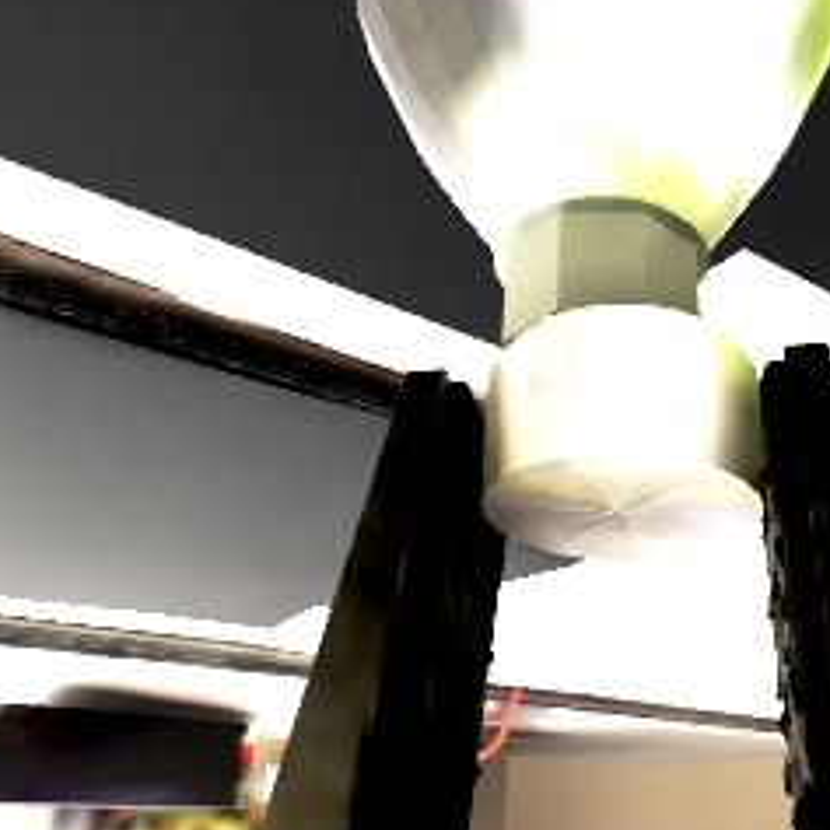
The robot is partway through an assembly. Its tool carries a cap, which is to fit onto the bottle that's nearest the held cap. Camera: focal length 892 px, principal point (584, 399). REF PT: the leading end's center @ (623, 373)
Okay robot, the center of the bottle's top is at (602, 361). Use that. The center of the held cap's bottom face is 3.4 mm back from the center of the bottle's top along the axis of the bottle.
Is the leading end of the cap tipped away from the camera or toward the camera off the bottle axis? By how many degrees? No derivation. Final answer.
away, 3°
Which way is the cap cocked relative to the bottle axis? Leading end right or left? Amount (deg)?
right, 1°
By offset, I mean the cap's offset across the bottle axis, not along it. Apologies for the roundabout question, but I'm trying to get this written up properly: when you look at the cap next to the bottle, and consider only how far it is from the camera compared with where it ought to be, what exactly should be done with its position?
Move it farther from the camera
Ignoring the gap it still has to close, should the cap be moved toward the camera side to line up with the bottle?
No
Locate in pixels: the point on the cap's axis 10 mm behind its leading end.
(622, 456)
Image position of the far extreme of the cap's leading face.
(622, 432)
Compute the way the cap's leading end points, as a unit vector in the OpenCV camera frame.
[0.03, -0.87, 0.49]
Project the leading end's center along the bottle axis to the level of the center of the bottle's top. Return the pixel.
(623, 346)
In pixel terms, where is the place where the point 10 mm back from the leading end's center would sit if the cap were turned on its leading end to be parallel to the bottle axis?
(624, 458)
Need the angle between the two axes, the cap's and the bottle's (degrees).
3°
